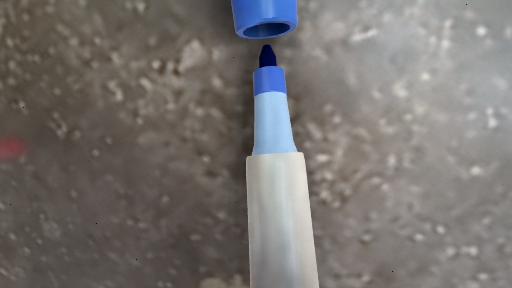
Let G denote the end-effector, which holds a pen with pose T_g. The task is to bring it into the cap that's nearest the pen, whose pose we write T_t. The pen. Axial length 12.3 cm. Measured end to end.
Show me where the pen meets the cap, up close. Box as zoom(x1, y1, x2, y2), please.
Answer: zoom(180, 20, 330, 170)
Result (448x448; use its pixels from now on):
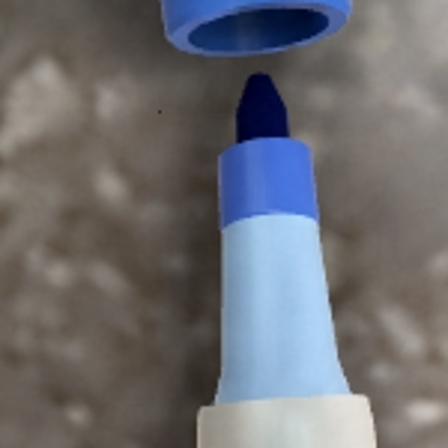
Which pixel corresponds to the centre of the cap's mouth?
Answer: (258, 32)
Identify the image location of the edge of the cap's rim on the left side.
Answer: (187, 40)
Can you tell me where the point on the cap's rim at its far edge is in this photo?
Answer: (259, 50)
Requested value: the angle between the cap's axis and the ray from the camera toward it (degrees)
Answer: 75.1°
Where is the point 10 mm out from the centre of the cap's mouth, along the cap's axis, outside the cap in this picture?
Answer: (269, 160)
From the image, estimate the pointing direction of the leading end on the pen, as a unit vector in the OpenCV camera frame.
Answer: [-0.07, -0.99, 0.11]
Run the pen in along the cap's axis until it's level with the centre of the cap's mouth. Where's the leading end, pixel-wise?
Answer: (255, 38)
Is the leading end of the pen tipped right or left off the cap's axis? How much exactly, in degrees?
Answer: Right, 0.7°
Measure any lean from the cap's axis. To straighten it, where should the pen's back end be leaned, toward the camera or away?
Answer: It should be leaned away from the camera.
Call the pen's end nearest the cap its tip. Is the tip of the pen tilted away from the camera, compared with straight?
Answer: Yes
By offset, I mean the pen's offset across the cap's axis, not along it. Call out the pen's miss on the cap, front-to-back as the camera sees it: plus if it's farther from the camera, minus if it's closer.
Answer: +1.8 mm
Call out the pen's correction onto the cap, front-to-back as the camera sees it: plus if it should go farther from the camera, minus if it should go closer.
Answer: -1.8 mm
